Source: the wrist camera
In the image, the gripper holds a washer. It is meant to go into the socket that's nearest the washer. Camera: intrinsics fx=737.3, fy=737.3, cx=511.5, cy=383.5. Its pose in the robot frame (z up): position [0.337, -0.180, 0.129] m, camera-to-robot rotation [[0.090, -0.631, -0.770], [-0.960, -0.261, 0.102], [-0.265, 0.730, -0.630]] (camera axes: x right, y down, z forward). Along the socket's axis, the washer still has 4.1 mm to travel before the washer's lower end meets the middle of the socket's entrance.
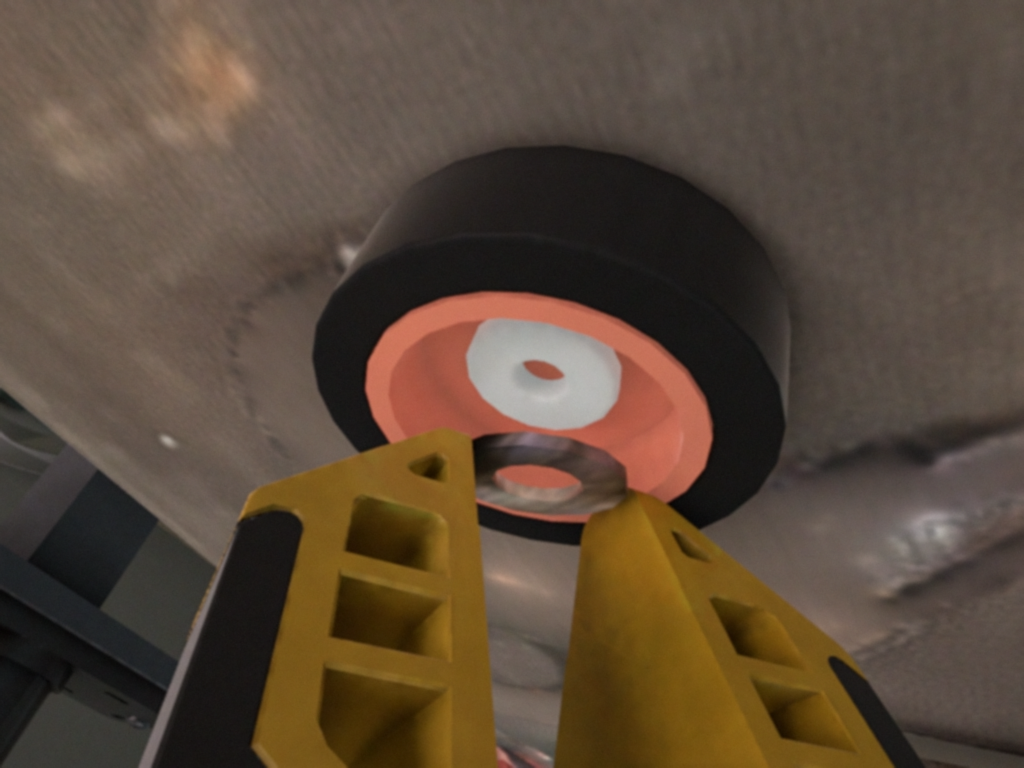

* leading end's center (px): (539, 471)
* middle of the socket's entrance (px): (527, 426)
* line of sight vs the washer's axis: 66.9°
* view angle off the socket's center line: 53.7°
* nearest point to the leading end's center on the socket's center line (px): (520, 447)
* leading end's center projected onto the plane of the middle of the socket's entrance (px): (545, 449)

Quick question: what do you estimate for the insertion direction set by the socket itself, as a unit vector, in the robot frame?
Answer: [0.00, 0.00, -1.00]

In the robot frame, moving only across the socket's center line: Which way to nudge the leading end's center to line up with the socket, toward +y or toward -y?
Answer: +y

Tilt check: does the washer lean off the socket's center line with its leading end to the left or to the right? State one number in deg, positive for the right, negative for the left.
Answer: -9.5

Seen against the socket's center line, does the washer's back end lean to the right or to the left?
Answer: right

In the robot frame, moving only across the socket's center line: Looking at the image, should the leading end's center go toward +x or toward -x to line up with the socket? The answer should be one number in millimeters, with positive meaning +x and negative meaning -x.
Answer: 4.5

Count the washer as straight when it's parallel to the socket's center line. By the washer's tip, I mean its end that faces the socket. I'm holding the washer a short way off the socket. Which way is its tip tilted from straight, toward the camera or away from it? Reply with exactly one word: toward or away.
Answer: toward

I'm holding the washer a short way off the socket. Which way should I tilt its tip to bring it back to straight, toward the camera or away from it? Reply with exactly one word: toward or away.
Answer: away

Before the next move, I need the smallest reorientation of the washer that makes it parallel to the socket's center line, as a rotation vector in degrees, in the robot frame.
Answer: [-9, 10, 0]

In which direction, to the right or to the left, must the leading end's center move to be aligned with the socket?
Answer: left

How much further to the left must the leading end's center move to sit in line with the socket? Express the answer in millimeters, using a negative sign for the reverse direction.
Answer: 3.6

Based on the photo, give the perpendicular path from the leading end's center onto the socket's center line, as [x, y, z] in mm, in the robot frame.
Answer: [4.5, 3.3, 0.0]

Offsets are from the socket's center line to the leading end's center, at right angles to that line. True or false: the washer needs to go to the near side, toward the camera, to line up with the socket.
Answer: True

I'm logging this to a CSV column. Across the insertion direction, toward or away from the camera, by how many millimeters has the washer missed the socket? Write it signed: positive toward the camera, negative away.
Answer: -4.3
